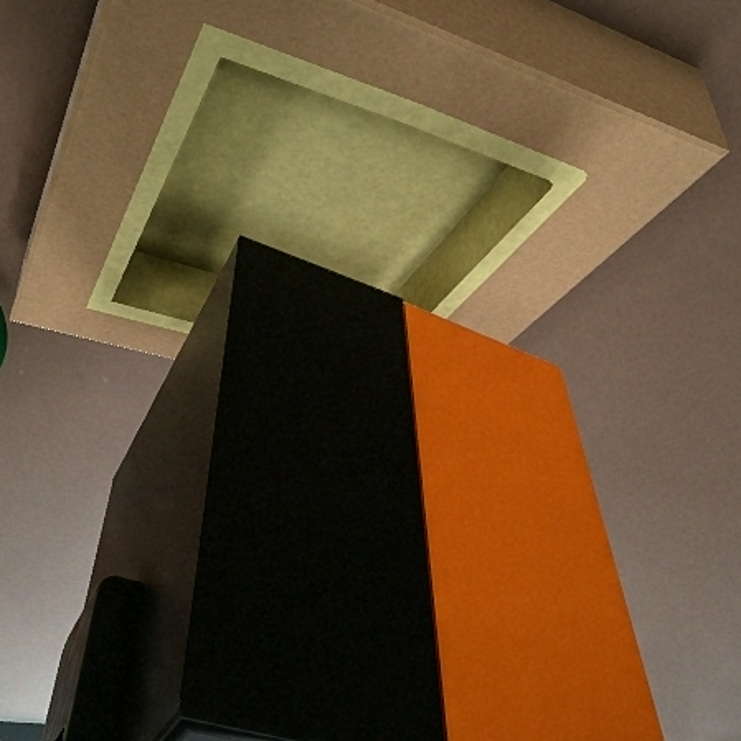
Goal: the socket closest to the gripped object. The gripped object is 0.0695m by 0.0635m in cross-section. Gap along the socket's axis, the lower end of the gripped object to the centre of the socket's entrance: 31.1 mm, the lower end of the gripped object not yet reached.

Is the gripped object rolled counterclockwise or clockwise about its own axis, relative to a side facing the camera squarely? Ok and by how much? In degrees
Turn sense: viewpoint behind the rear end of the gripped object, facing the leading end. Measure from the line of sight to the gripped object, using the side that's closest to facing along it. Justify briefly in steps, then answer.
Across its leading end, its midline runs from (168, 369) to (460, 466)
Square to the camera, that would run from (160, 419) to (484, 421)
So it's rolled about 26° clockwise
Answer: 26° clockwise

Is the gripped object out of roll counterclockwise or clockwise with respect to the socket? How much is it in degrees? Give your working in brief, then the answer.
Across its leading end, its midline runs from (168, 369) to (460, 466)
Matched to the socket, that would run from (167, 370) to (461, 465)
So it's rolled about 1° clockwise
Answer: 1° clockwise

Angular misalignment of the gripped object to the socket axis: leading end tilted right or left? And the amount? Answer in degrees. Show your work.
Leading end at (322, 420)
50 mm back along its center line: (321, 662)
If it were straight, that would be at (323, 689)
The difference has a component of 2.6 px left
At about 6.32 px/mm, that's 2.6 / 6.32 = 0.4 mm
Its rear end leans asin(0.4 / 50) = 0° that way
Answer: 0°

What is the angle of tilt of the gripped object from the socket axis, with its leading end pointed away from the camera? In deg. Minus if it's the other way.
13

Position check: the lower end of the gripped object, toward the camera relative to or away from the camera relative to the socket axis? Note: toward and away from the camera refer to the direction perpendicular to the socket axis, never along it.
Away

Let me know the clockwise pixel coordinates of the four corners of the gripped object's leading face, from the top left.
(240, 231), (562, 358), (380, 552), (113, 475)

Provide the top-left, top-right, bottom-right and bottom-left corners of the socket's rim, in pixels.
(221, 55), (558, 180), (375, 369), (110, 302)

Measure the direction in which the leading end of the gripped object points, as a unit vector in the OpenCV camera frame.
[0.00, -0.68, 0.73]

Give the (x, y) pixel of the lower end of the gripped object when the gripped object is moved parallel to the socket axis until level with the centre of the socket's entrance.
(322, 293)

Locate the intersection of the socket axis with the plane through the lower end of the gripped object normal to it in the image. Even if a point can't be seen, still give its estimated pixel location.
(314, 378)
